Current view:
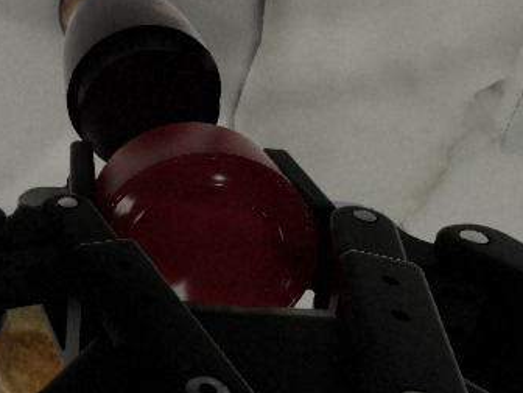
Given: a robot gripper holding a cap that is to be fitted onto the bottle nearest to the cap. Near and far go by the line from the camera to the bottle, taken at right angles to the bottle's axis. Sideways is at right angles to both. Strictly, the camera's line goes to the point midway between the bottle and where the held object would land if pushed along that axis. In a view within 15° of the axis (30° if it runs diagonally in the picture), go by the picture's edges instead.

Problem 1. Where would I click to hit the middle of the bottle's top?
(149, 114)
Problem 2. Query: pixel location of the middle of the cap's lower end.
(185, 212)
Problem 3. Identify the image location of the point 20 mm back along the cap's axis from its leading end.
(201, 254)
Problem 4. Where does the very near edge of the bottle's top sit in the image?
(126, 54)
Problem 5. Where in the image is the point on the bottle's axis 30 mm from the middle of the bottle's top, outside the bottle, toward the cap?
(170, 169)
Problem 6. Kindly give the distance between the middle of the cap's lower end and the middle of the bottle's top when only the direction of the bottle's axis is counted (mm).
33 mm
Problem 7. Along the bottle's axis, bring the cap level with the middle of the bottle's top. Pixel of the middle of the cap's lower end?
(161, 146)
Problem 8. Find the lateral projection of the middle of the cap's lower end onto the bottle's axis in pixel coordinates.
(172, 175)
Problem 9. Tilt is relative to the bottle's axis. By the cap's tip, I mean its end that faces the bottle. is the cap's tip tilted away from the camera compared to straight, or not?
yes
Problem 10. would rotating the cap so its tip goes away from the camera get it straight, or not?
no
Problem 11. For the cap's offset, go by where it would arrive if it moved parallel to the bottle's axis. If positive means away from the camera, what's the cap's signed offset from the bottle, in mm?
+12 mm
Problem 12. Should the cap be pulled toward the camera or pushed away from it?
pulled
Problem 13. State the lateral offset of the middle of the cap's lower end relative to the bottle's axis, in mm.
12 mm
